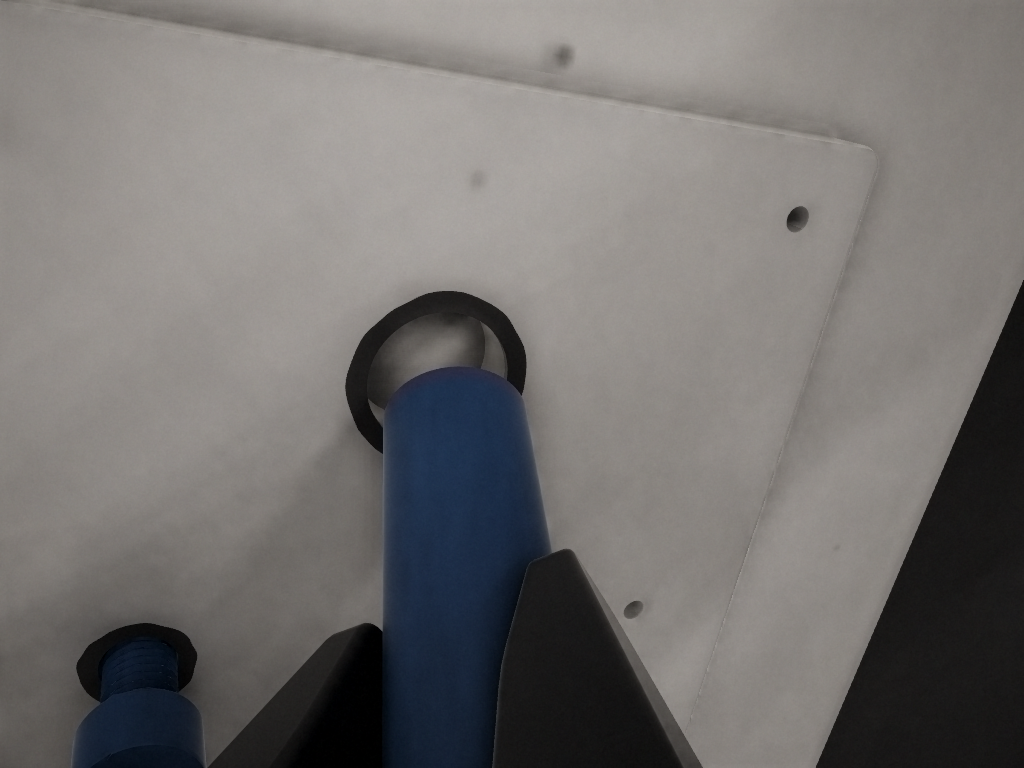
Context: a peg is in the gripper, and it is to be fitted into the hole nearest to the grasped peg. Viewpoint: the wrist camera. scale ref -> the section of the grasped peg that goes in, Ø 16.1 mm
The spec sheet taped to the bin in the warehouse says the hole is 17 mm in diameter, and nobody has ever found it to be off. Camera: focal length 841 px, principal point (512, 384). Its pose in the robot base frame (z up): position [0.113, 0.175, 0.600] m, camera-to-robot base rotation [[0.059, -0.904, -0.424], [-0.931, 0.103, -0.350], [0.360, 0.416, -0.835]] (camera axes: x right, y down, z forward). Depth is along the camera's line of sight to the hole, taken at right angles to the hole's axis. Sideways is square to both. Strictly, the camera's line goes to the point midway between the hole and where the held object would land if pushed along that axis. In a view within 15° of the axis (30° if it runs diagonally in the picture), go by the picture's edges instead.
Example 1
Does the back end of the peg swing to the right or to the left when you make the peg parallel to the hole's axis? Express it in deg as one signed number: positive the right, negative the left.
19.4

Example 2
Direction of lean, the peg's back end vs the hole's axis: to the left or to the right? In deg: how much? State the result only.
left, 19.4°

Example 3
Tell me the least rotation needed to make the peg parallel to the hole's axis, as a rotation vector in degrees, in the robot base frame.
[13, 16, 0]

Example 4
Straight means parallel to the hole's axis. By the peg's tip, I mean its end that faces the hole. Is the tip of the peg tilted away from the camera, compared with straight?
No

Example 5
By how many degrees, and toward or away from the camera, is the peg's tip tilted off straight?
7.2 degrees, toward the camera.

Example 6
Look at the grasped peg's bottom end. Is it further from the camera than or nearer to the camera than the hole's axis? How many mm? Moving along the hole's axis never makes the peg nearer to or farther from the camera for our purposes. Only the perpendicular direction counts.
further, 1.7 mm

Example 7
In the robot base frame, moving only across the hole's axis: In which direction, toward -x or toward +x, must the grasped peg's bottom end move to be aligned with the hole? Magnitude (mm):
+x, 1.9 mm

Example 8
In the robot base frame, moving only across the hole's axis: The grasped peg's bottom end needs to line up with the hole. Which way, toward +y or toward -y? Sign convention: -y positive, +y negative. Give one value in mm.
-0.1

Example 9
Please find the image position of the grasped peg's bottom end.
(455, 417)

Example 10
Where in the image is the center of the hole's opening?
(439, 381)

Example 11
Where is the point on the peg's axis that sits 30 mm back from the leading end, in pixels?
(478, 659)

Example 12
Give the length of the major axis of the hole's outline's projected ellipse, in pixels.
147 px

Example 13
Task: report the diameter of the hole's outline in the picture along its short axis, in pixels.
126 px

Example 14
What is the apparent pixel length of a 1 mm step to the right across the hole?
8.6

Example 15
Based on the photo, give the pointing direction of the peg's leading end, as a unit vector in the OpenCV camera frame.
[-0.12, -0.66, 0.74]

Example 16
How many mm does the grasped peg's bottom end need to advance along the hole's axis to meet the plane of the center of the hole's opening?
5.9 mm

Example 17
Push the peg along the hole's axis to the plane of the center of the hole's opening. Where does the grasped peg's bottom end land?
(440, 395)

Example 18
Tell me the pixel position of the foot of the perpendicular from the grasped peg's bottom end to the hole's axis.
(454, 403)
